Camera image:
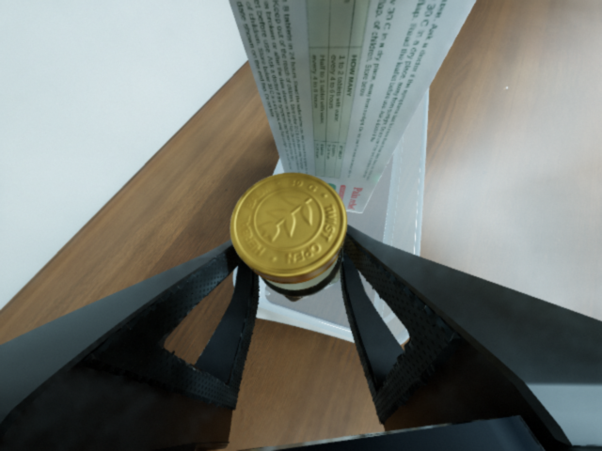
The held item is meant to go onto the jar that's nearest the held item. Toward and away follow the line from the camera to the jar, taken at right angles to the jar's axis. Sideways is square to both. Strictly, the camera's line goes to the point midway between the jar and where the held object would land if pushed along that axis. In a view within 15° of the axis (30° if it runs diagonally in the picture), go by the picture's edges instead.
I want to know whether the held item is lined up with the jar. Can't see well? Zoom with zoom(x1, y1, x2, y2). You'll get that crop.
zoom(200, 140, 410, 350)
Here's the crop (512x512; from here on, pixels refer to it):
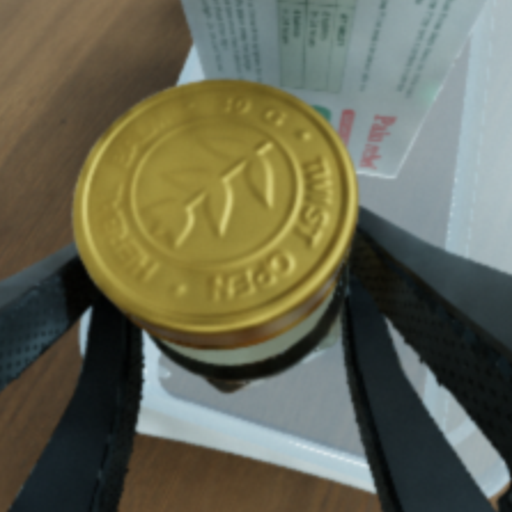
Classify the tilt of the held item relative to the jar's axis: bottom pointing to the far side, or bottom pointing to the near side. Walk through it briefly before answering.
Bottom at (221, 217)
10 mm back along its center line: (213, 186)
If it were straight, that would be at (210, 191)
The difference has a component of 3.6 px to the far side
At about 6.6 px/mm, that's 3.6 / 6.6 = 0.5 mm
Its rear end leans asin(0.5 / 10) = 3° that way, so its bottom points to the near side
=> near side
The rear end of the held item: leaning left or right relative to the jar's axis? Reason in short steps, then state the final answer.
Bottom at (221, 217)
10 mm back along its center line: (213, 186)
If it were straight, that would be at (210, 191)
The difference has a component of 4.1 px right
At about 7.38 px/mm, that's 4.1 / 7.38 = 0.6 mm
Its rear end leans asin(0.6 / 10) = 3° that way, so its bottom points left
=> right
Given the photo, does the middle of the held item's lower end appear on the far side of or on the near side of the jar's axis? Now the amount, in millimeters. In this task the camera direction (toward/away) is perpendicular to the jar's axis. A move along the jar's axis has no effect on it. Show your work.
Bottom at (221, 217), jar at (230, 250)
Gap along the axis ≈ 5.0 mm
Pushed straight on, it lands at (225, 228)
Its miss has a component of 22.8 px to the far side
Scale that way ≈ 5.7 px/mm
Offset = 22.8 / 5.7 = 4.0 mm
=> 4.0 mm to the far side
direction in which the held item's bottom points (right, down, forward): [0.06, 0.44, 0.90]
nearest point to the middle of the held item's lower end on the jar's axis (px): (226, 241)
